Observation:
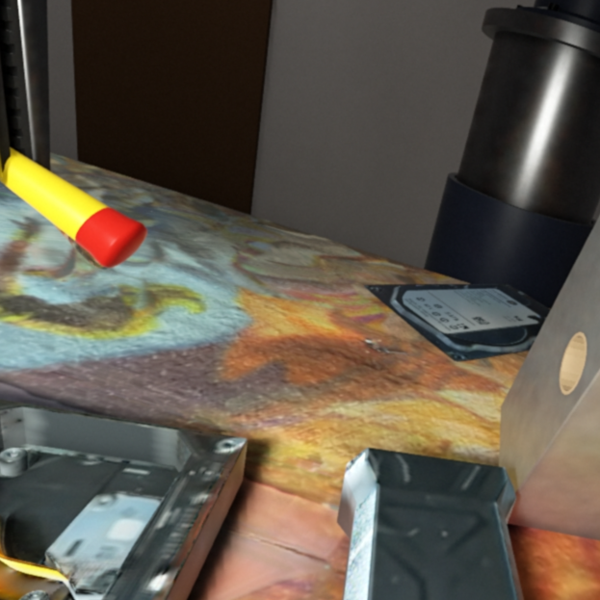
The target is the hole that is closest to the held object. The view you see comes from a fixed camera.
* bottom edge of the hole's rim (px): (565, 390)
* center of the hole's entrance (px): (572, 363)
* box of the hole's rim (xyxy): [561, 335, 584, 390]
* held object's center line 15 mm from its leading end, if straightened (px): (62, 232)
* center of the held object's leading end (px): (130, 250)
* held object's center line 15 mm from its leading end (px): (68, 206)
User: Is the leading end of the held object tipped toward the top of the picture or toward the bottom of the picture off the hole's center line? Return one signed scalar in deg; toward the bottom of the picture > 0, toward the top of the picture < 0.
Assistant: +24
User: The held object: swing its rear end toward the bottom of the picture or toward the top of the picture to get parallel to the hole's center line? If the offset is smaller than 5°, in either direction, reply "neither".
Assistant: down
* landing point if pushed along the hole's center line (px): (572, 363)
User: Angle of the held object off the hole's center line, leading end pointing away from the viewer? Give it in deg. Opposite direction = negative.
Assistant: +11
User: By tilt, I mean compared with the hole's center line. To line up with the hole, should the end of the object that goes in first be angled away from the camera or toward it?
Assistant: toward
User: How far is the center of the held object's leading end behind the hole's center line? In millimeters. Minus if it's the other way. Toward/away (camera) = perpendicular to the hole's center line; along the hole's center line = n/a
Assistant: 0
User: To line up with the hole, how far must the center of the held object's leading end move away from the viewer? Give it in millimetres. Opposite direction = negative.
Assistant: 0
